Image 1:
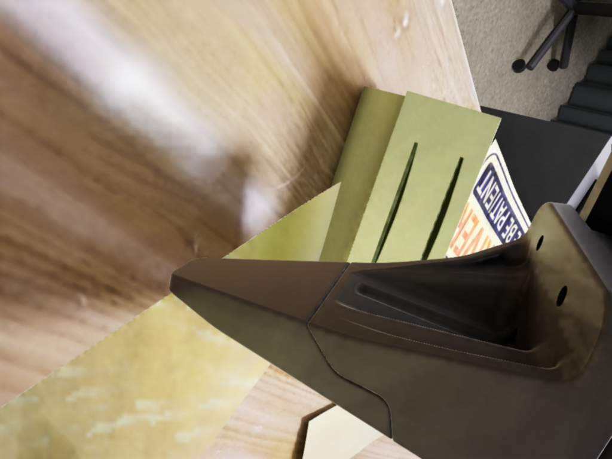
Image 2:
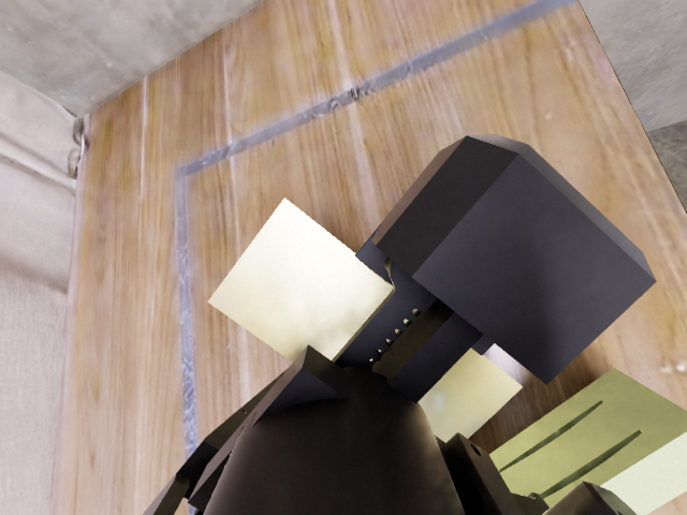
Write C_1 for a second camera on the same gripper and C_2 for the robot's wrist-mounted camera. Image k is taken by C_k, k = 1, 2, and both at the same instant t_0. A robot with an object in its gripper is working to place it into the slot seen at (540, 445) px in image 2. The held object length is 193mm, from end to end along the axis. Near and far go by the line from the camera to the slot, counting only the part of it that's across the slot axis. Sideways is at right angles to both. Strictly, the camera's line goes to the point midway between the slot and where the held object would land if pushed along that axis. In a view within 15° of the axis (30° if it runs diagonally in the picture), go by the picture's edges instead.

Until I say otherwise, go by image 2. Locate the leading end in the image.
(479,427)

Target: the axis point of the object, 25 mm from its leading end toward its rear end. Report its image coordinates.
(452,407)

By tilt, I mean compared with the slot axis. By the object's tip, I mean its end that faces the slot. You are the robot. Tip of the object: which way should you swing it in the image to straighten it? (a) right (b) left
b

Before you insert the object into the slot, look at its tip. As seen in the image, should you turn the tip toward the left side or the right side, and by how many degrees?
The left side, 8 degrees

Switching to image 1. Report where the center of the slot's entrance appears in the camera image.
(386,229)

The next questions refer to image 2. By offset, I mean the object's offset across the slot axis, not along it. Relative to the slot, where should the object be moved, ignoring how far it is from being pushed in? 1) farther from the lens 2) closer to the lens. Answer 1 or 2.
2

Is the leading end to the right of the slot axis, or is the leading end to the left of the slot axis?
Left

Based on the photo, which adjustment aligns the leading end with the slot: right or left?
Right

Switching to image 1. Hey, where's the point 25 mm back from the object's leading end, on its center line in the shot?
(300,279)

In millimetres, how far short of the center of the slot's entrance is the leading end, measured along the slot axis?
6.8 mm

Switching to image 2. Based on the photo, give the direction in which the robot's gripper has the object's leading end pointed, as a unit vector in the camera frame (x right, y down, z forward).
[0.78, 0.61, 0.11]

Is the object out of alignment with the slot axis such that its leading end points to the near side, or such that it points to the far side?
Far side

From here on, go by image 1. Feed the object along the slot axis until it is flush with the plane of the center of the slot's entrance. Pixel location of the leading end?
(322,257)

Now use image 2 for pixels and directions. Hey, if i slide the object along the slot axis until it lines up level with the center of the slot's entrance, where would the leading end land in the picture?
(485,434)

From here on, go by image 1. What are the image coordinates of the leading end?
(317,260)

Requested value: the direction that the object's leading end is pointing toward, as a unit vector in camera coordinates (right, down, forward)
[0.33, -0.27, 0.90]

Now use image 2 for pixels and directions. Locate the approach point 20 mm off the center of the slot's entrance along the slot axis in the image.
(518,421)

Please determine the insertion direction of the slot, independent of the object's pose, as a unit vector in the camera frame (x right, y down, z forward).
[0.69, 0.72, 0.07]

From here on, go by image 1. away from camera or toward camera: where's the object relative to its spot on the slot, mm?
away from camera, 34.8 mm

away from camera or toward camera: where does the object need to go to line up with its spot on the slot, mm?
toward camera, 34.8 mm
